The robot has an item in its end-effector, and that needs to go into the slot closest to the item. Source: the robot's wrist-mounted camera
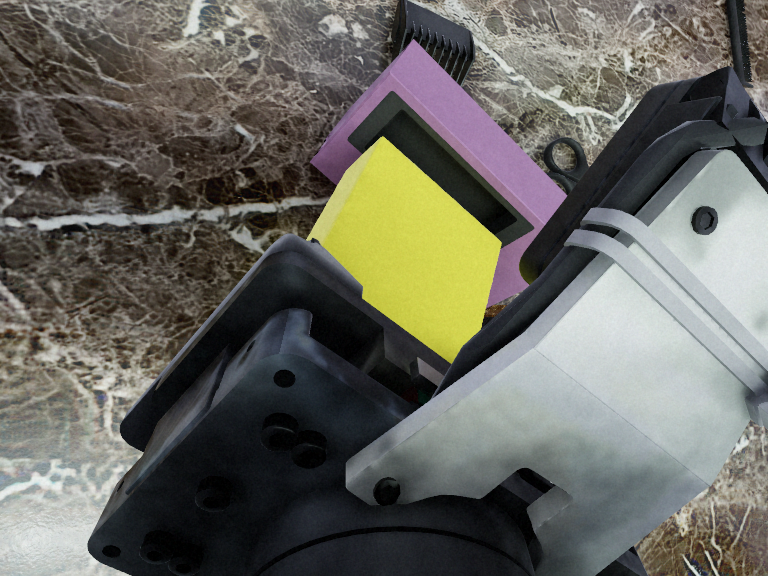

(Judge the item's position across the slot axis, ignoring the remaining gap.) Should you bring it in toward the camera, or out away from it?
In toward the camera
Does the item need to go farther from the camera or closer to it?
Closer to the camera, by 2.8 mm.
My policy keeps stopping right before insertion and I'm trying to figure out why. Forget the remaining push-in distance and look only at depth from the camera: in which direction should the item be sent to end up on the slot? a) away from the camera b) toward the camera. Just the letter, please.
b
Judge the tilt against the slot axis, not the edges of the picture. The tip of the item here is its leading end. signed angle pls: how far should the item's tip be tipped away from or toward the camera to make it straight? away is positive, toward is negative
+2°
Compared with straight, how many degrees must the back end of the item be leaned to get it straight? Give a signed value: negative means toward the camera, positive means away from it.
-2°
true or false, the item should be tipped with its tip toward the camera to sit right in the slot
false
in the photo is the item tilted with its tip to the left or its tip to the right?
left
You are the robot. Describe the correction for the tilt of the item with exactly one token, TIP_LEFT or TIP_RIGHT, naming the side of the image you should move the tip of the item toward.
TIP_RIGHT
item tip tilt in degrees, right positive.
-2
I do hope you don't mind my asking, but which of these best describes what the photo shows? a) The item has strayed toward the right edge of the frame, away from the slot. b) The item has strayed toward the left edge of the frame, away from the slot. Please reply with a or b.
b
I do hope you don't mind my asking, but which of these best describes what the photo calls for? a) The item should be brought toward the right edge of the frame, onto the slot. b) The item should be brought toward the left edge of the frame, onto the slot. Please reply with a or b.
a
